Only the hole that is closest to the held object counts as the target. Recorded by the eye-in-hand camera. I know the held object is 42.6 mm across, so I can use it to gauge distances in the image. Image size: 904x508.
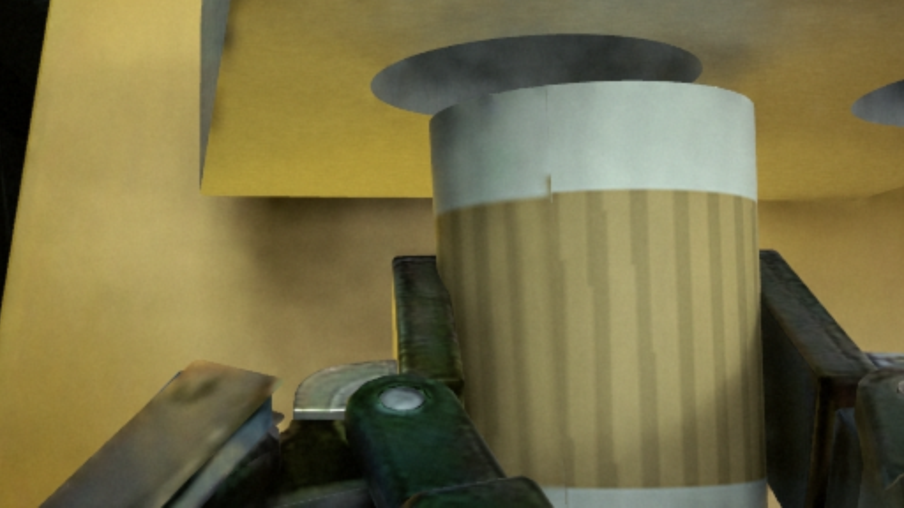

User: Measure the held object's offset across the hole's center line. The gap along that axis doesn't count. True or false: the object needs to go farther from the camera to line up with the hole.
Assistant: False
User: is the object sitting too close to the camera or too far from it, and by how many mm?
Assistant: too far from the camera, 1.7 mm
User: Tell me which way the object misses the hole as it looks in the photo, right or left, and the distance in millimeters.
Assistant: Right, 7.0 millimeters
